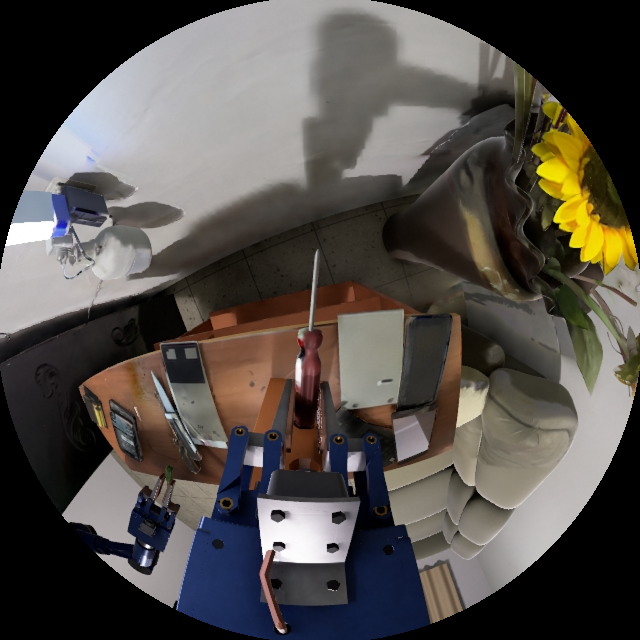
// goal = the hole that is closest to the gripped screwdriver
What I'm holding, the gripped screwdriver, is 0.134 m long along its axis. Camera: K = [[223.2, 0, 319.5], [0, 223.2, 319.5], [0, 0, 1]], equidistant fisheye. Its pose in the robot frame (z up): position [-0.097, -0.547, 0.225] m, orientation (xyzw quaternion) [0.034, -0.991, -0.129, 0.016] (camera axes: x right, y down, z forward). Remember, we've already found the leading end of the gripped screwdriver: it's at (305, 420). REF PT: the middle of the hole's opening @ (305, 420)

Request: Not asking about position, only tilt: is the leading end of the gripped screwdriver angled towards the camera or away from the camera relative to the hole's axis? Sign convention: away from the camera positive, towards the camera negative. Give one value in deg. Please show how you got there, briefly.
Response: If it were straight, the gripped screwdriver would be seen about 49° from end-on
It's seen about 44° from end-on
Its rear end leans 49 - 44 = 5° towards the camera, so its leading end points away from the camera
So: 5
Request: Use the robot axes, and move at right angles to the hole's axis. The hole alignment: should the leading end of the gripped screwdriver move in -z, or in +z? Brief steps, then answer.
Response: Move right ≈ 0.4 mm, along [-1.00, 0.00, 0.00]
Move away from the camera ≈ 4.1 mm, along [0.00, 0.00, -1.00]
z: 0.4 × 0.0 + 4.1 × -1.0 = -4.1 mm
So: -z
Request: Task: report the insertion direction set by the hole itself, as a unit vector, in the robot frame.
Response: [0.00, 1.00, 0.00]
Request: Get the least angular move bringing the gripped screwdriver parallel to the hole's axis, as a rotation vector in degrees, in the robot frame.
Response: [6, 0, 1]
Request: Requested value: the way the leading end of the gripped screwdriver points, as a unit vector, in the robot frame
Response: [0.01, 0.99, -0.10]
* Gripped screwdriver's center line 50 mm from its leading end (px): (308, 371)
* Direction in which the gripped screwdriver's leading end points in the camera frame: [-0.08, 0.93, 0.35]
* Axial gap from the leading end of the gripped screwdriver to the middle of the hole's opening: 4.6 mm
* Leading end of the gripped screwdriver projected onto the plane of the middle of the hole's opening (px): (305, 423)
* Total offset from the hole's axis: 4.1 mm
